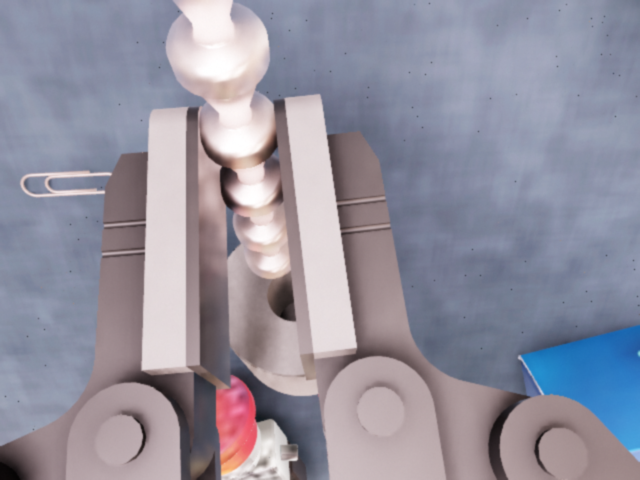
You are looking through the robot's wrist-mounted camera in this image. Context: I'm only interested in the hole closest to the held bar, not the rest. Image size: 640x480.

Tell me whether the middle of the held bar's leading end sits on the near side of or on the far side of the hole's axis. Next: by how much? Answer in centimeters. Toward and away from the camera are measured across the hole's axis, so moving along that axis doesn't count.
0.26 cm to the far side

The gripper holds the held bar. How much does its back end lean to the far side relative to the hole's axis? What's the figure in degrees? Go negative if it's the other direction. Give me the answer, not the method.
0

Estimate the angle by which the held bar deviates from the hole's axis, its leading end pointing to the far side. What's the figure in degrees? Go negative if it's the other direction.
0
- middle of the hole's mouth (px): (294, 294)
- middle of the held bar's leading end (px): (272, 255)
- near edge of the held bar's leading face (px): (278, 279)
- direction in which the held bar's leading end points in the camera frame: [0.02, 0.39, 0.92]
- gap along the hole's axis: 2.42 cm
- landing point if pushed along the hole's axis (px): (281, 288)
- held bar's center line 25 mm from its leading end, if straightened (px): (257, 206)
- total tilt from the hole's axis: 1°
